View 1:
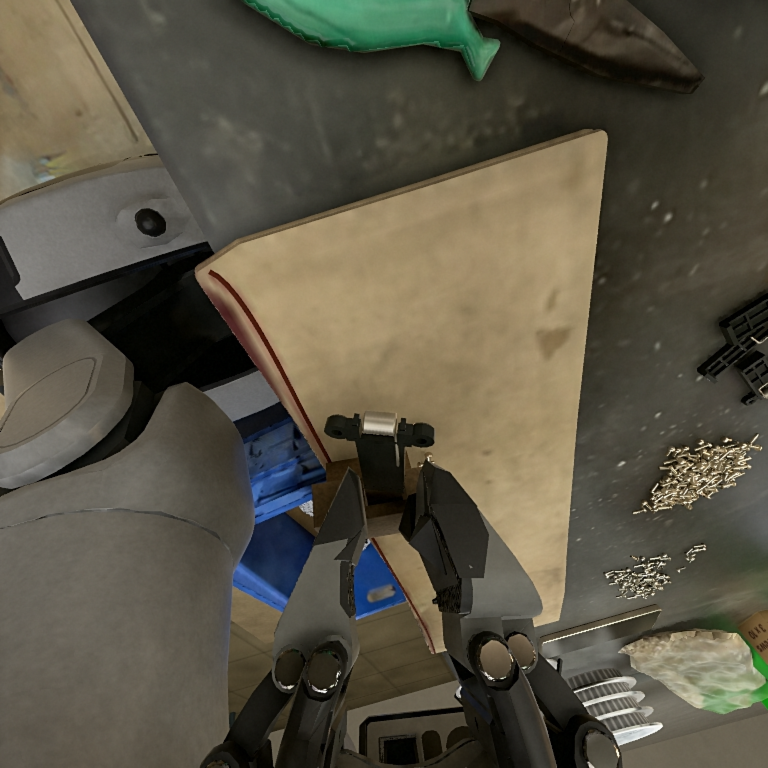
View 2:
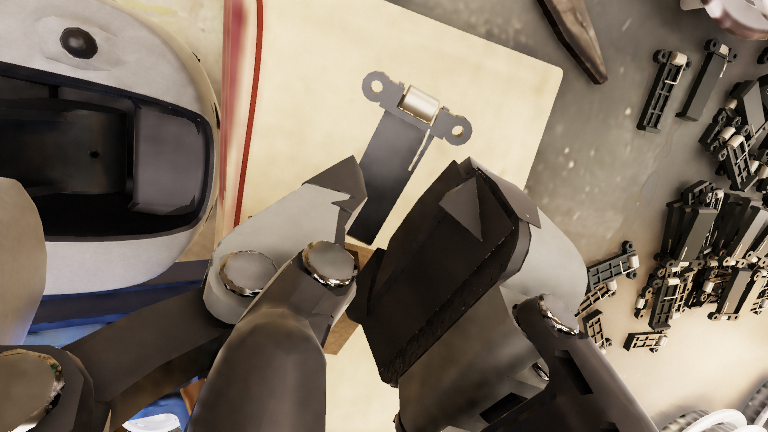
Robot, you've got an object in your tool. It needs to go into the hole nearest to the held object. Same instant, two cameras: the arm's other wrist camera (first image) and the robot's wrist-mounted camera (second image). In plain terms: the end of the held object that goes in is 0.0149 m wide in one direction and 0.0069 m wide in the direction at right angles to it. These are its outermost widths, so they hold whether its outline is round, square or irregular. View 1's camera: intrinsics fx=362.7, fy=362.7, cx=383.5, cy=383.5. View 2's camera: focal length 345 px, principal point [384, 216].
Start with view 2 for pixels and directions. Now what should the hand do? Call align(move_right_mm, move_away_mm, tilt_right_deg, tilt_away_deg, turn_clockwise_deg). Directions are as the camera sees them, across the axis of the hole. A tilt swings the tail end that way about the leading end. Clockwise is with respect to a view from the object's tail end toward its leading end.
align(-0.3, -0.1, 2, -5, -16)
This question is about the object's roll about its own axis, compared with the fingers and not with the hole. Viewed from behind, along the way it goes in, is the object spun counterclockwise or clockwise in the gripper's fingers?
clockwise
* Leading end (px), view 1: [385, 484]
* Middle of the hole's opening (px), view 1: [385, 491]
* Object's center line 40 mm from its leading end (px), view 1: [381, 432]
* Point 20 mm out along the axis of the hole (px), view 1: [383, 476]
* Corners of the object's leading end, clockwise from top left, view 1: [367, 473], [405, 477], [403, 495], [364, 490]
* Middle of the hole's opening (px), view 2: [336, 254]
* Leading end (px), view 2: [349, 233]
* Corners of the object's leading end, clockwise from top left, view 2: [330, 219], [371, 238], [369, 249], [326, 229]
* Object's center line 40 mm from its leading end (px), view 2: [409, 122]
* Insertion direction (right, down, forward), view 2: [-0.46, 0.73, 0.50]
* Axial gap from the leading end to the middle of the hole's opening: 10.2 mm
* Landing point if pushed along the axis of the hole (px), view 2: [337, 255]
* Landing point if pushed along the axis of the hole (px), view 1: [385, 491]
